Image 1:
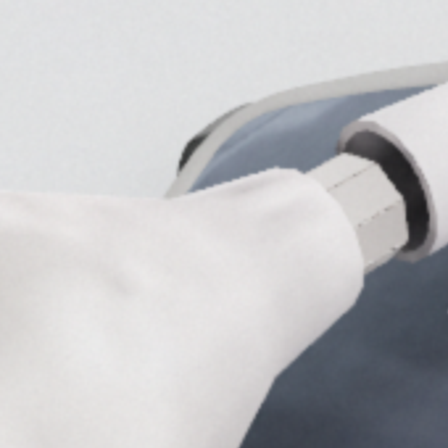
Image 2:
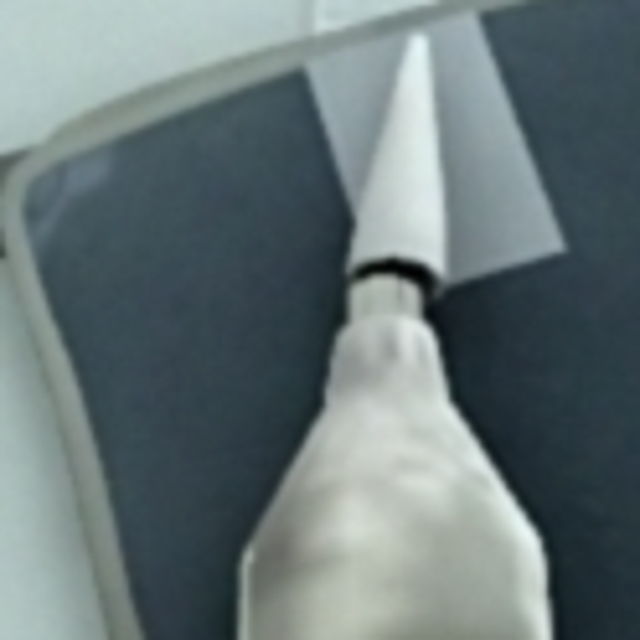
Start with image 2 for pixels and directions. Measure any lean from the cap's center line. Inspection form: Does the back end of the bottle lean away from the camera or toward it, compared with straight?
The back end leans 2° toward the camera.
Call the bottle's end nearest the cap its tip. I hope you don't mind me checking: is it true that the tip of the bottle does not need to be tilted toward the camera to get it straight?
No
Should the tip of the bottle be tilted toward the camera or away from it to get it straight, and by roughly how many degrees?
Toward the camera, 2°
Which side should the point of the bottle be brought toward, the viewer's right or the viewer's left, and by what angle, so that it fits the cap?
The viewer's right, 6°
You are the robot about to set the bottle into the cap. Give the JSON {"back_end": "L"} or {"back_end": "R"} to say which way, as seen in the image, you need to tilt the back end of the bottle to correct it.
{"back_end": "L"}
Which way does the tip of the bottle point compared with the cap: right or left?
Left
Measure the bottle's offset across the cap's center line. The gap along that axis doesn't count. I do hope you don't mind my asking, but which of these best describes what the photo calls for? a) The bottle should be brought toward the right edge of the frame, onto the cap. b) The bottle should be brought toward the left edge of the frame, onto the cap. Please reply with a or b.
a
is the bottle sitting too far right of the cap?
no
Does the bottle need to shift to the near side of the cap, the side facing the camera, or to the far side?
near
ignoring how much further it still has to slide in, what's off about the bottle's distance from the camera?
it's too far
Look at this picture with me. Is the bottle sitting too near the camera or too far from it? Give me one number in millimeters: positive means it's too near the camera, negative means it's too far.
-2 mm
